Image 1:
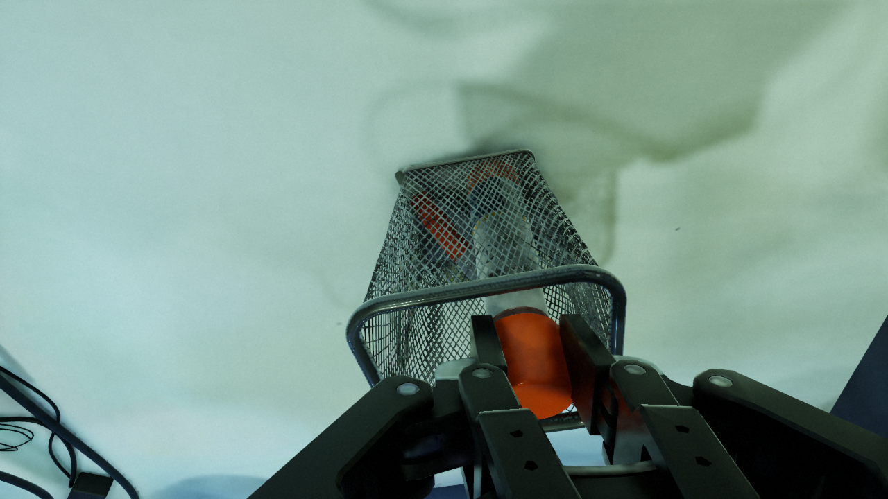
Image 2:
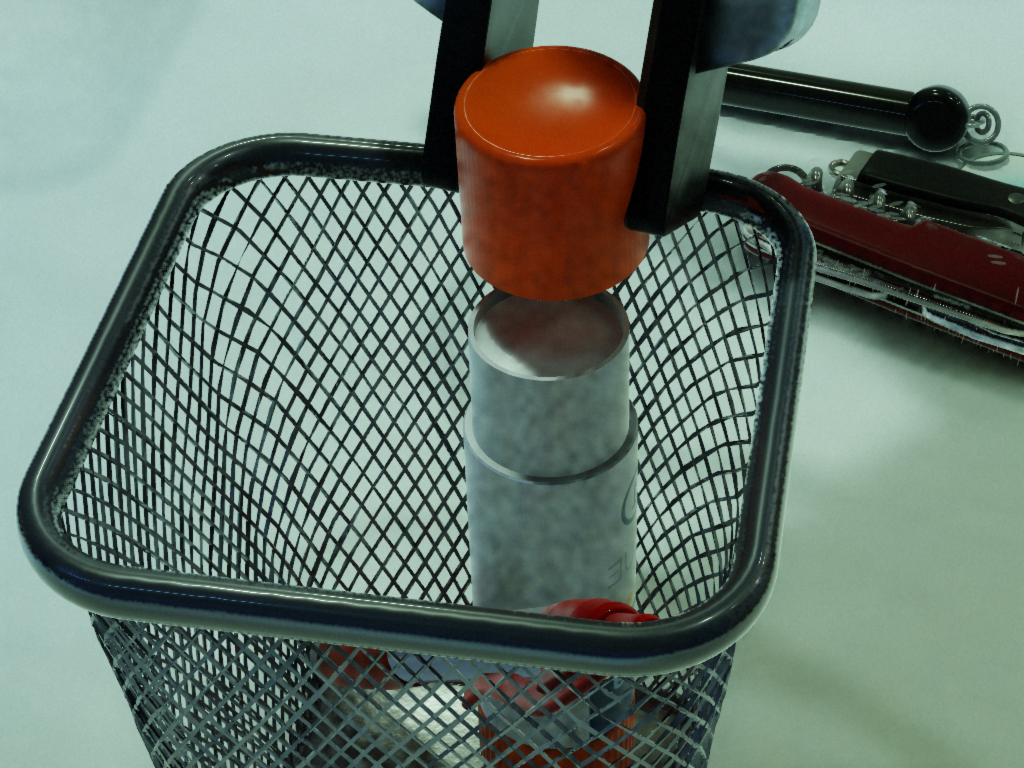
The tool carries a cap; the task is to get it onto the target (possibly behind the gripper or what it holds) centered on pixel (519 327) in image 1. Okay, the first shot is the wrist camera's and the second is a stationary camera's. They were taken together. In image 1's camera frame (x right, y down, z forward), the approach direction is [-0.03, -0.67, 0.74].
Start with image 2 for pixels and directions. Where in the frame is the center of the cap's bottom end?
[556, 238]
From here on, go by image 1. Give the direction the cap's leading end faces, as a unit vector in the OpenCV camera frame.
[-0.04, -0.72, 0.70]
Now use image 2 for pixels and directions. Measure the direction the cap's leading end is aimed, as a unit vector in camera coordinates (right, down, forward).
[0.04, 0.70, 0.71]
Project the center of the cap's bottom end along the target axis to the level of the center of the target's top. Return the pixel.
[556, 292]
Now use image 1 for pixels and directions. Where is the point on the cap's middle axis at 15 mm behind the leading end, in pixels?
[527, 374]
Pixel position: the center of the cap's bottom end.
[521, 336]
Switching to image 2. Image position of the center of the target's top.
[548, 326]
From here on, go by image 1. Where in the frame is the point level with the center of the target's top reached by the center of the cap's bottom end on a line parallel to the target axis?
[516, 314]
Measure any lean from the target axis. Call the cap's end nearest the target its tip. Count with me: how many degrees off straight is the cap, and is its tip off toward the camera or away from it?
4 degrees, toward the camera.
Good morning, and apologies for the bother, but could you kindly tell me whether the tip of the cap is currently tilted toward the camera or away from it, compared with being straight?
Toward
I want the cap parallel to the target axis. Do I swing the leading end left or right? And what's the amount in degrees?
1° left
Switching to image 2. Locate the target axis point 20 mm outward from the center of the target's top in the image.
[547, 217]
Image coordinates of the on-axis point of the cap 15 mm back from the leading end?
[552, 158]
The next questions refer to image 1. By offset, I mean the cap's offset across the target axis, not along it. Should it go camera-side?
No.
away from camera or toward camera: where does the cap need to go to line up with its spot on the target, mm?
away from camera, 7.8 mm
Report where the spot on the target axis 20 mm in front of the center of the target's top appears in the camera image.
[527, 372]
